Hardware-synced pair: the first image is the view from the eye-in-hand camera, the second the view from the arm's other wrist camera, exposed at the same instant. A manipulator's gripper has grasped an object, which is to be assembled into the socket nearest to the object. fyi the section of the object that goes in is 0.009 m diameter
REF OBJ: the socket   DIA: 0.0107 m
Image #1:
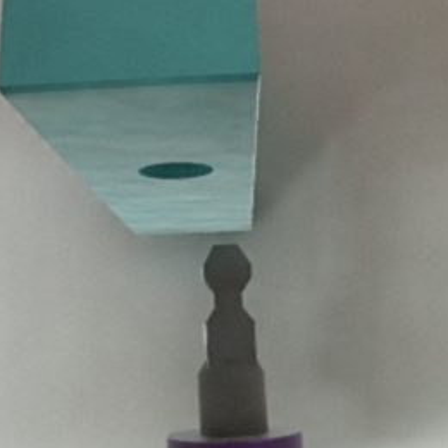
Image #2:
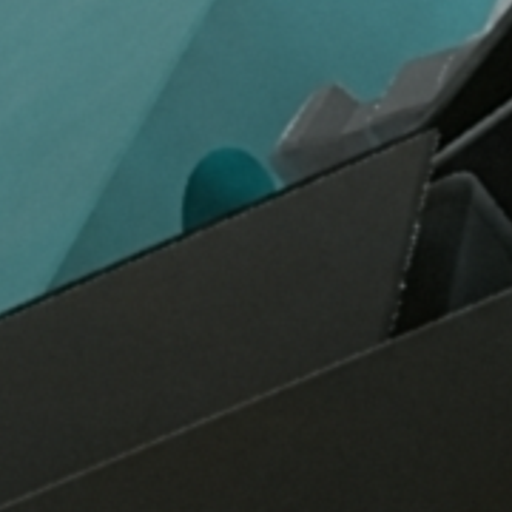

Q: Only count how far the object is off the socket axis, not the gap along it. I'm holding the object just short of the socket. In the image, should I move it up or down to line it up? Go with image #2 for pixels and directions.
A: down
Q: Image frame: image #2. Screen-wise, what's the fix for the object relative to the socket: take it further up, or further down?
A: Take it further down on the screen.
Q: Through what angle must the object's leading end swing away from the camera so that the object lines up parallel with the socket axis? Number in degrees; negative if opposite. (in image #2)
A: 0
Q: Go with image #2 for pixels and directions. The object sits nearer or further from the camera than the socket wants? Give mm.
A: Nearer, 7 mm.
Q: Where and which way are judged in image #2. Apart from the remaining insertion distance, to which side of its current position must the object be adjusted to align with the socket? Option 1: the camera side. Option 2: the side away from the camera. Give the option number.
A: 2
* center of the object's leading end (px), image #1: (224, 244)
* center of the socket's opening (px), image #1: (175, 171)
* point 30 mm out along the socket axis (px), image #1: (183, 387)
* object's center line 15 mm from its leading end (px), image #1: (230, 357)
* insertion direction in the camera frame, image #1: [-0.05, -0.97, 0.23]
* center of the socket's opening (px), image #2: (234, 224)
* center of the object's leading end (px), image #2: (287, 163)
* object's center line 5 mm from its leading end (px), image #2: (346, 146)
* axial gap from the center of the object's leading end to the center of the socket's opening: 11 mm
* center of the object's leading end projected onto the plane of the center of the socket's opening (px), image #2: (161, 198)
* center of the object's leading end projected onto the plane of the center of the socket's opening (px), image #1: (221, 163)
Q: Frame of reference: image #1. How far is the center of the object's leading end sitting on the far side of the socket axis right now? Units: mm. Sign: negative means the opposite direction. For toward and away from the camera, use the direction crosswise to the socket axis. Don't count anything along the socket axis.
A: -4
